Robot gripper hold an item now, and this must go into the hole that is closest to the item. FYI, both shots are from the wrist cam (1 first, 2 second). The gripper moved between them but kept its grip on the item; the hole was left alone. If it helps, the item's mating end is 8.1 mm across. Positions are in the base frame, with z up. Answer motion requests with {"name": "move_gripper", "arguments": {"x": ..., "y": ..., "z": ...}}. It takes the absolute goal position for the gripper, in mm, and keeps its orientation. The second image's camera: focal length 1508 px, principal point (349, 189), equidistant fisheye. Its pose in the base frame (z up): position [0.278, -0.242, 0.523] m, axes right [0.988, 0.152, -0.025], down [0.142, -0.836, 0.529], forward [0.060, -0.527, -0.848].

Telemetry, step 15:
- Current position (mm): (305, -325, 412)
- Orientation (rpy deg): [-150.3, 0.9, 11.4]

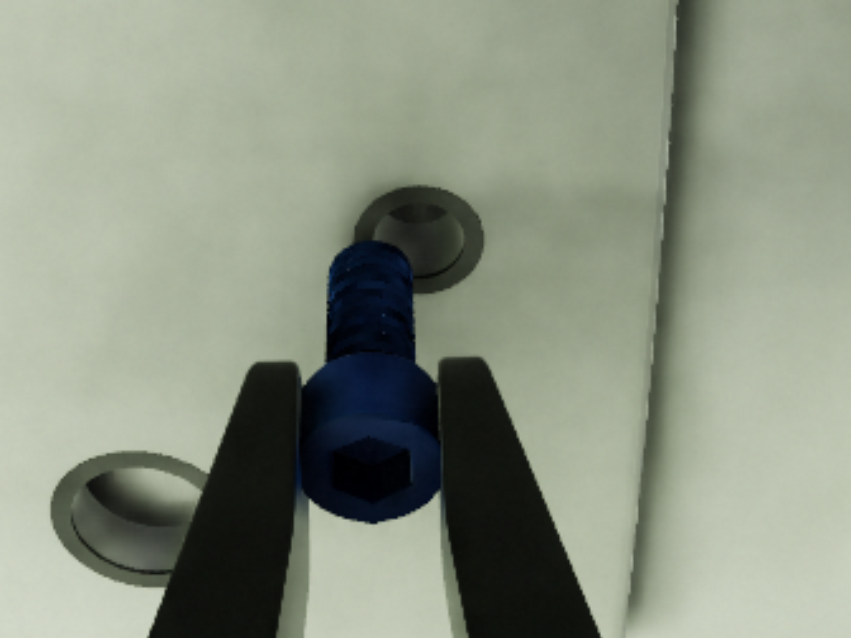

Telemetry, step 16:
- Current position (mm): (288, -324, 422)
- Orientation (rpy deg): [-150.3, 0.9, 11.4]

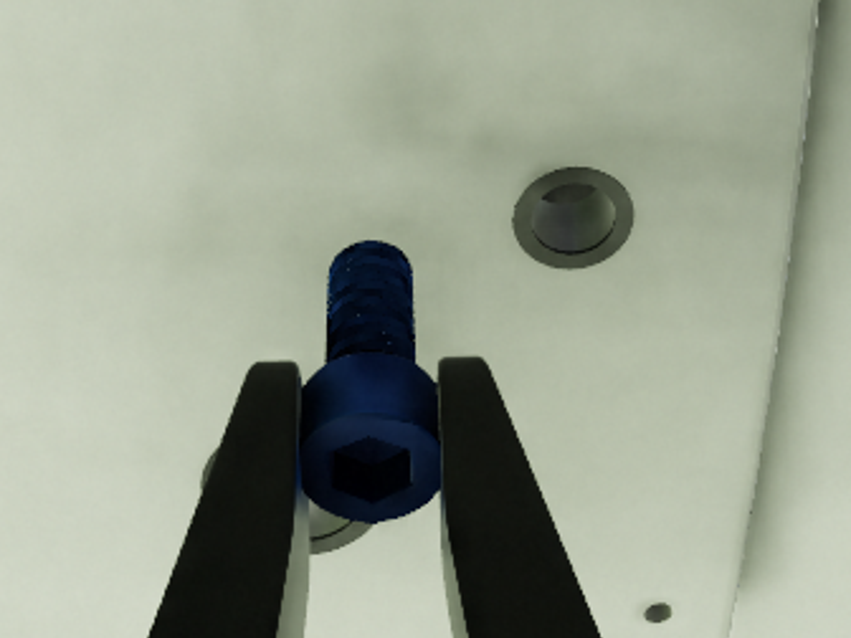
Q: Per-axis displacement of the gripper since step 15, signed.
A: (-17, 1, 10)
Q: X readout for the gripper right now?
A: 288 mm
